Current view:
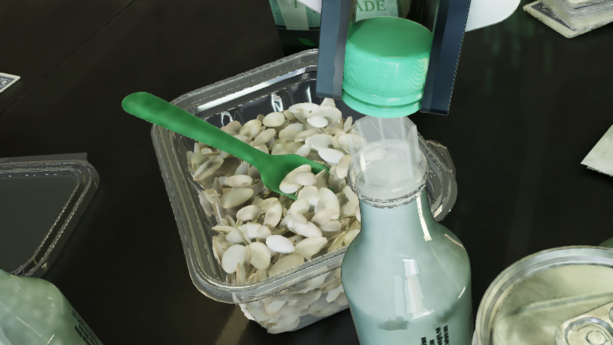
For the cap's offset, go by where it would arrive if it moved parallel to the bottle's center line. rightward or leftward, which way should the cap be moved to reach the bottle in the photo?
leftward
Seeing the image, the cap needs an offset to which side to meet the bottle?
The left
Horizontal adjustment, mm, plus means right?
-2.2 mm
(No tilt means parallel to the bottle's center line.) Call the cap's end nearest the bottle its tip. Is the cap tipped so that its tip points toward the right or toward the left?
Its tip points toward the left.
